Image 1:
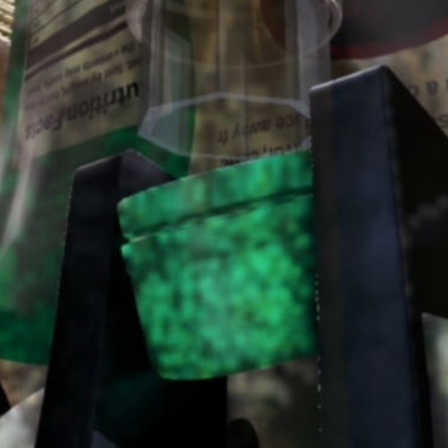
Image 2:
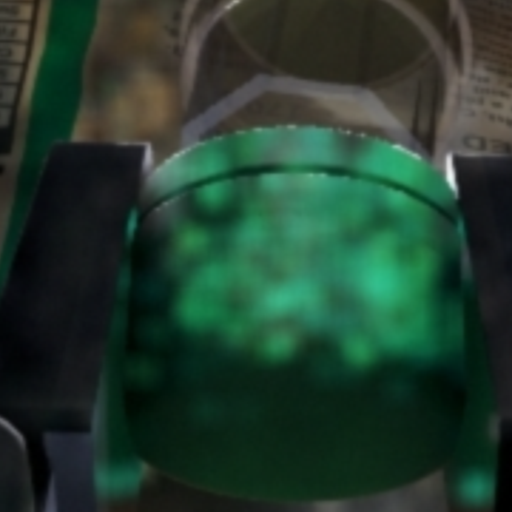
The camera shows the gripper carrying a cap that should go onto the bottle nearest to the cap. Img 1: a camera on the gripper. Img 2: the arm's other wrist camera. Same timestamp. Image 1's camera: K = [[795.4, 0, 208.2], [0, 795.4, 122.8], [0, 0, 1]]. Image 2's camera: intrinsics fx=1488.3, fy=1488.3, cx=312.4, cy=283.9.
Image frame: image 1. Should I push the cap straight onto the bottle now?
Not yet. Swing the cap's back end 14° left and 12° toward the camera, pivoting on its leading end. Then slide it straight on.
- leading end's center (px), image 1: (235, 176)
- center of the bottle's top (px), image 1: (233, 130)
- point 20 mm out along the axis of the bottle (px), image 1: (234, 324)
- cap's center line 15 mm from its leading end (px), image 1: (271, 321)
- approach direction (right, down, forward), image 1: [0.01, -0.94, 0.35]
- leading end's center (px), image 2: (298, 226)
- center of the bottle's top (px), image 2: (303, 185)
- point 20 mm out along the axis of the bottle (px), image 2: (273, 363)
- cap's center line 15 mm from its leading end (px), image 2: (294, 404)
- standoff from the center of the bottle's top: 5 mm
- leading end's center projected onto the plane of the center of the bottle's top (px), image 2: (305, 185)
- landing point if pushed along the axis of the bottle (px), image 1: (234, 130)
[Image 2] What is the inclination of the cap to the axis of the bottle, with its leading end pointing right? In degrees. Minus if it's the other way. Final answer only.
-7
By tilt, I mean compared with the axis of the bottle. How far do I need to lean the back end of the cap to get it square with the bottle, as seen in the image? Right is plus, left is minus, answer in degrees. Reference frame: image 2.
-7°
